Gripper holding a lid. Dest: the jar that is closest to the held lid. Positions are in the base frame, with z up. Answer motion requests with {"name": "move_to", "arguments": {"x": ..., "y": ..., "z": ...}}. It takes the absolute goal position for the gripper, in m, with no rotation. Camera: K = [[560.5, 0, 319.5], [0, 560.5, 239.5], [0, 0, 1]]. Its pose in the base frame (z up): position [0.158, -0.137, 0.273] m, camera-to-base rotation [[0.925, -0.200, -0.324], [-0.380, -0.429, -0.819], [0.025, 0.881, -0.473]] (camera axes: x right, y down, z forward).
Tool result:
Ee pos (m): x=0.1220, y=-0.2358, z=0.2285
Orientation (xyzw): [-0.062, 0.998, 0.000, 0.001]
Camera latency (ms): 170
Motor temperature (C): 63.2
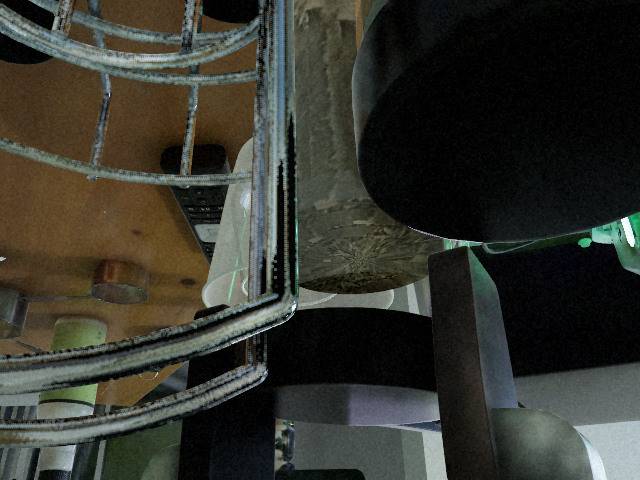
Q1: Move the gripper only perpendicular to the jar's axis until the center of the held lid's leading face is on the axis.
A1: {"name": "move_to", "arguments": {"x": 0.1251, "y": -0.2350, "z": 0.2285}}
